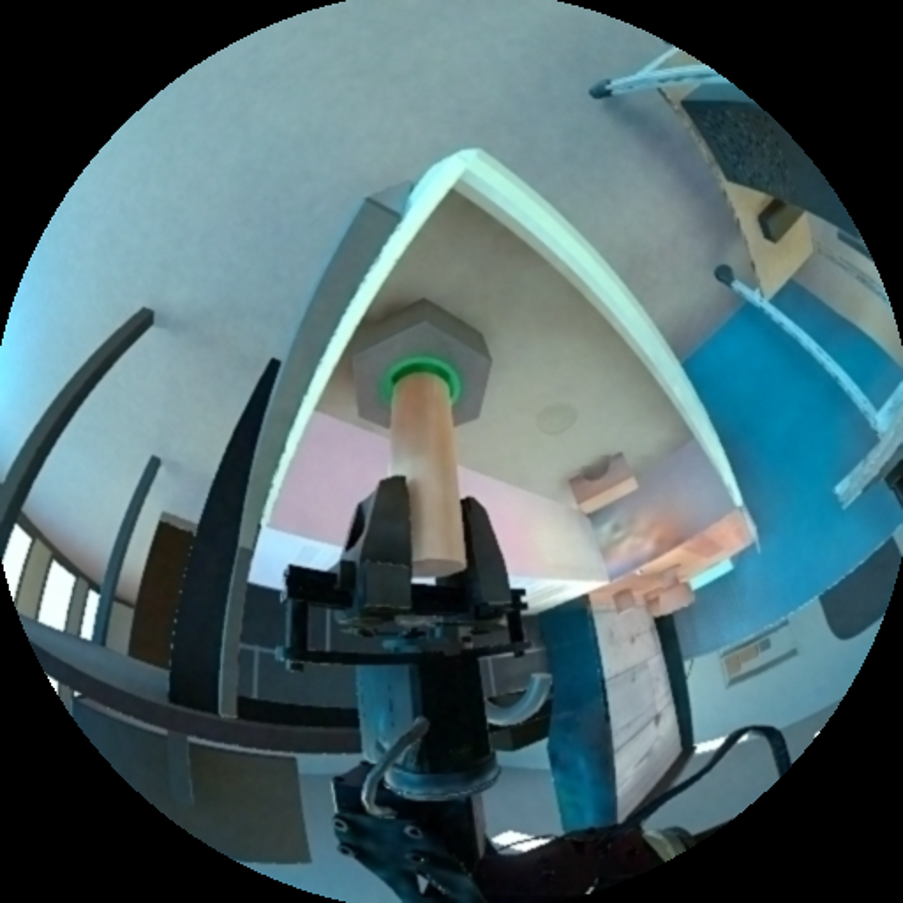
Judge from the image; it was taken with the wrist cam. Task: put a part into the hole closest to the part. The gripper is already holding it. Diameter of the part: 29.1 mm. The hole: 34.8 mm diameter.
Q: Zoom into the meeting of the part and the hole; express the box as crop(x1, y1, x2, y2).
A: crop(250, 270, 610, 630)
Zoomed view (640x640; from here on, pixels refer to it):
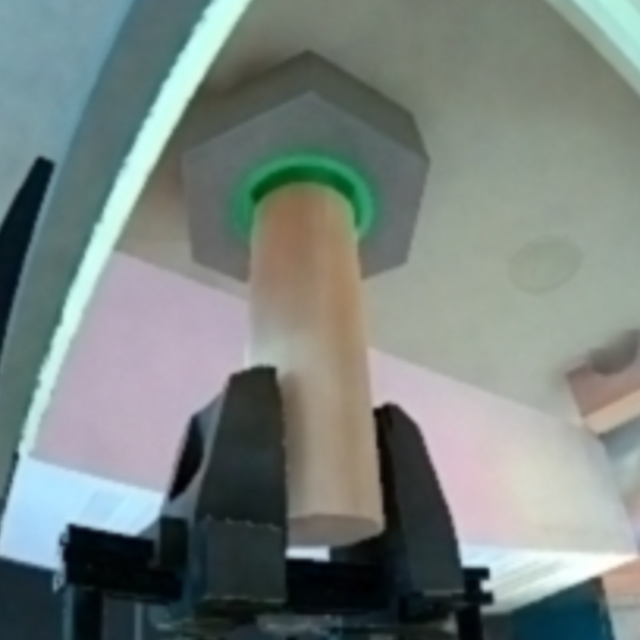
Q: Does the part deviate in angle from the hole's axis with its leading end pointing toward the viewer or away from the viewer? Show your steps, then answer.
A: If it were straight, the part would be seen about 39° from end-on
It's seen about 45° from end-on
Its back end leans 45 - 39 = 6° away from the viewer, so its leading end points toward the viewer
=> Toward
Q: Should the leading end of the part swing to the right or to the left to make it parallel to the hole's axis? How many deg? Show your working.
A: Leading end at (303, 220)
50 mm back along its center line: (307, 370)
If it were straight, that would be at (311, 358)
The difference has a component of 5.3 px to the left
At about 4.3 px/mm, that's 5.3 / 4.3 = 1.2 mm
Its back end leans asin(1.2 / 50) = 1° that way, so its leading end points to the right
=> 1° left
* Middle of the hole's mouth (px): (303, 214)
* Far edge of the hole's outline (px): (305, 257)
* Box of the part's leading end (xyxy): [253, 182, 354, 253]
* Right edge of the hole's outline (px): (362, 211)
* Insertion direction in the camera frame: [-0.10, -0.76, 0.65]
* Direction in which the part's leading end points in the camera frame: [-0.07, -0.82, 0.57]
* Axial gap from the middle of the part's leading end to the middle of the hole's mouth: 3.4 mm
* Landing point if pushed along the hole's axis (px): (303, 213)
